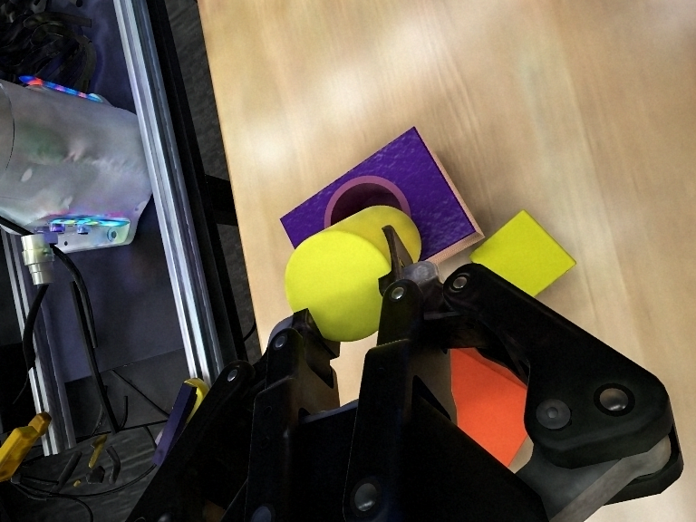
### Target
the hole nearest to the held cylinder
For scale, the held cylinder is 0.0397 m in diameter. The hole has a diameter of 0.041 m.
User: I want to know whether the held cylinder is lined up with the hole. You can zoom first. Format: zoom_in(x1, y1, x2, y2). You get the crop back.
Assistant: zoom_in(260, 100, 490, 330)
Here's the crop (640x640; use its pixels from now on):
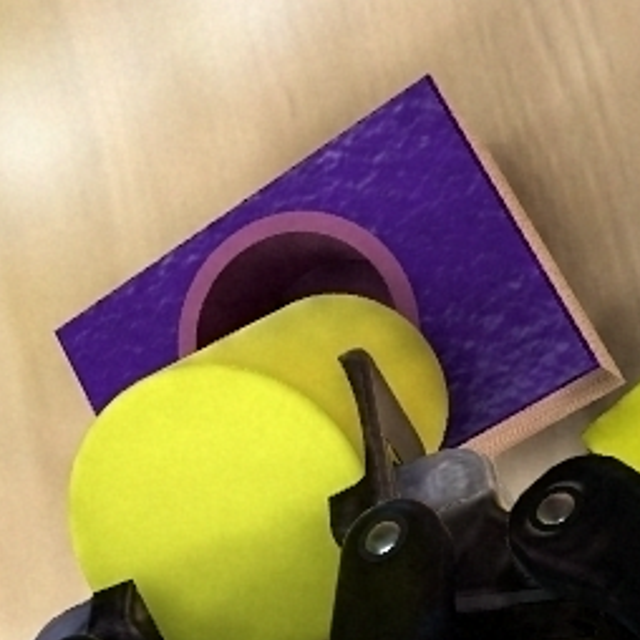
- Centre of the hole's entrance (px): (293, 339)

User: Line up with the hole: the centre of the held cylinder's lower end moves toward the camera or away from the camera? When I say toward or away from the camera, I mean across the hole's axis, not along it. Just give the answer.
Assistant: Away

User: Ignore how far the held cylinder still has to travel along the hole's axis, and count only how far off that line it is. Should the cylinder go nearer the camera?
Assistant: No
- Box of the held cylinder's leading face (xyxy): [233, 292, 448, 507]
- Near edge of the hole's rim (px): (396, 358)

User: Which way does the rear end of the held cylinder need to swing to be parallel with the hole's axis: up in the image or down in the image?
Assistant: Up

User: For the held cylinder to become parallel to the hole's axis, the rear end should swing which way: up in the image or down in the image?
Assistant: Up

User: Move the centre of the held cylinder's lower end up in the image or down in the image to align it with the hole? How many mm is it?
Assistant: Up, 9.9 mm

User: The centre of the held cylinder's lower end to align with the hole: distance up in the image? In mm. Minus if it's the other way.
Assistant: 9.9
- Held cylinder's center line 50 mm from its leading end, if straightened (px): (231, 388)

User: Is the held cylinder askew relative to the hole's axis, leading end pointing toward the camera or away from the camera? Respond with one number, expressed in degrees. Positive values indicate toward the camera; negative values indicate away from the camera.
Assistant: -9

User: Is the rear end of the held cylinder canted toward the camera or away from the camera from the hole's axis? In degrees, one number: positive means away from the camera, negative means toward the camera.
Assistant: -9
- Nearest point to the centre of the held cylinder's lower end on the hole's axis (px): (282, 336)
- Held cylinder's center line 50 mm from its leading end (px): (269, 471)
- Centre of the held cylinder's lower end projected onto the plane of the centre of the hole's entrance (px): (348, 403)
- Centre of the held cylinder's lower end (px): (338, 402)
